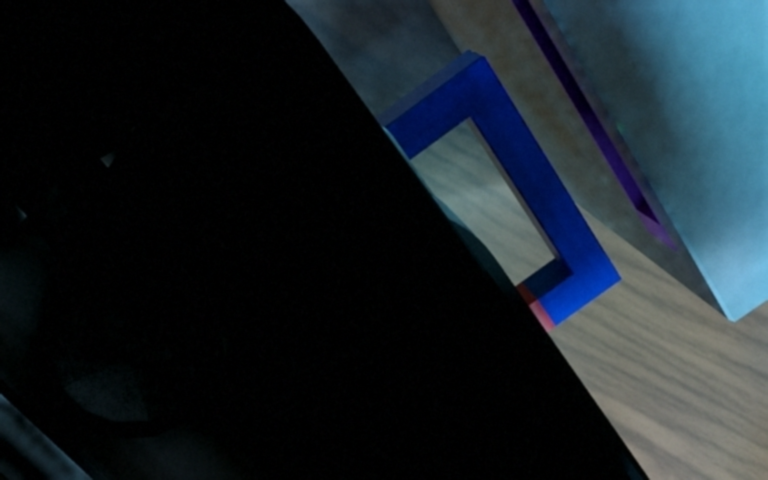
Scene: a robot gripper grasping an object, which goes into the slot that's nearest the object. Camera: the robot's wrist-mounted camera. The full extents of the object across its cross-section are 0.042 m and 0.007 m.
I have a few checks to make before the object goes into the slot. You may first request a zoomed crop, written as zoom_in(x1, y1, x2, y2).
zoom_in(368, 0, 768, 400)
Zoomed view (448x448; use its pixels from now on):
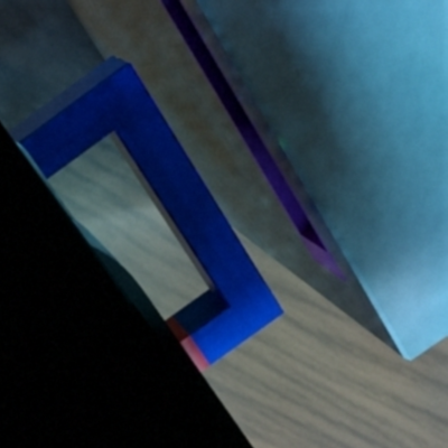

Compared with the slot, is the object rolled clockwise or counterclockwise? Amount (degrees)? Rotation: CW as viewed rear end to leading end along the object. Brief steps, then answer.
Across its leading end, its midline runs from (121, 57) to (273, 303)
Matched to the slot, that would run from (119, 56) to (275, 305)
So it's rolled about 2° clockwise
Answer: 2° clockwise

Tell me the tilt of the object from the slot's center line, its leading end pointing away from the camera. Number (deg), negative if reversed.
1

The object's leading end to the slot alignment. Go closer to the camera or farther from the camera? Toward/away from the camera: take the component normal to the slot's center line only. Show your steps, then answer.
Leading end at (202, 188), slot at (239, 117)
Gap along the axis ≈ 8.6 mm
Pushed straight in, it lands at (256, 150)
Its miss has a component of 5.4 px farther from the camera
Scale that way ≈ 1.73 px/mm
Offset = 5.4 / 1.73 = 3.1 mm
Answer: Closer
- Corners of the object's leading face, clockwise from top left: (112, 54), (129, 61), (284, 313), (262, 294)
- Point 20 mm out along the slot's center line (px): (111, 209)
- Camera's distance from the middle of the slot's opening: 12.0 cm
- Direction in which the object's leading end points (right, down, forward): [0.81, -0.59, -0.05]
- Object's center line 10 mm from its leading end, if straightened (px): (140, 233)
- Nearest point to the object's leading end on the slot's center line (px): (183, 157)
